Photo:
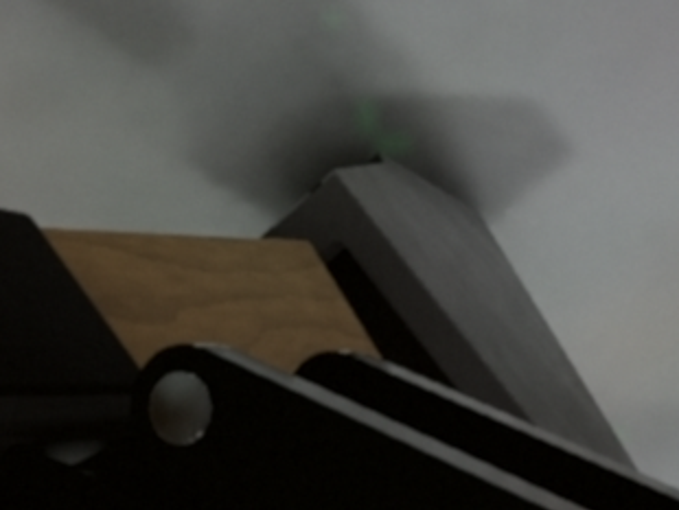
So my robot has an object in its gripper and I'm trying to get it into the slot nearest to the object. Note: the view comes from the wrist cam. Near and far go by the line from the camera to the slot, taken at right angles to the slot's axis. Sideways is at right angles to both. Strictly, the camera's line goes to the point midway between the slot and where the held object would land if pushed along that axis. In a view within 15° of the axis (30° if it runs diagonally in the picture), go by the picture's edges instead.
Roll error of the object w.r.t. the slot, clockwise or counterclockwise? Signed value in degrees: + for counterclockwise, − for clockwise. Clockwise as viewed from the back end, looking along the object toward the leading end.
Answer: -4
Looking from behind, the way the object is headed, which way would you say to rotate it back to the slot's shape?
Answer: Counterclockwise.
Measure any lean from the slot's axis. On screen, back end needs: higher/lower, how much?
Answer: Lower, 7°
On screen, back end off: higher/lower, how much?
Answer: Higher, 7°
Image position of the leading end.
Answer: (337, 337)
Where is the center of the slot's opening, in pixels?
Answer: (374, 337)
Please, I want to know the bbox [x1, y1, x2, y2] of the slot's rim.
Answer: [288, 236, 464, 438]
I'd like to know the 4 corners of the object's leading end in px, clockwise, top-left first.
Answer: (265, 271), (308, 238), (414, 408), (367, 439)
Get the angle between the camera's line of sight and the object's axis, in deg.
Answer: 23°
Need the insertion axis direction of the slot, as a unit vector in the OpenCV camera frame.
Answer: [0.41, -0.18, 0.89]
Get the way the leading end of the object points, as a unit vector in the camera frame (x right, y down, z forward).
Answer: [0.46, -0.06, 0.89]
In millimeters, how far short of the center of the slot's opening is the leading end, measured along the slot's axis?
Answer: 12 mm
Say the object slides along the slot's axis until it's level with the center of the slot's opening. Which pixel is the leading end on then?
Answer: (370, 322)
